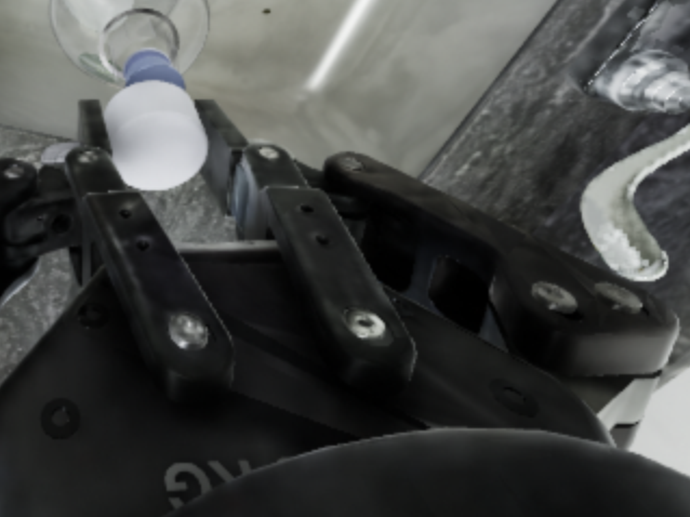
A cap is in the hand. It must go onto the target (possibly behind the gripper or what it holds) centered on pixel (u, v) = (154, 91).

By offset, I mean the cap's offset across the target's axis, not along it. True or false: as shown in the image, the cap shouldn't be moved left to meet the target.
True

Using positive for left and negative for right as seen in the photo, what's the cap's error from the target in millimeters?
+5 mm

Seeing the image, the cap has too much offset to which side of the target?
The left

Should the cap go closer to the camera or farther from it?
Closer

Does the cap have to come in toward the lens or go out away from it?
in

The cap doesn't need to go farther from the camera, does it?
No, it doesn't.
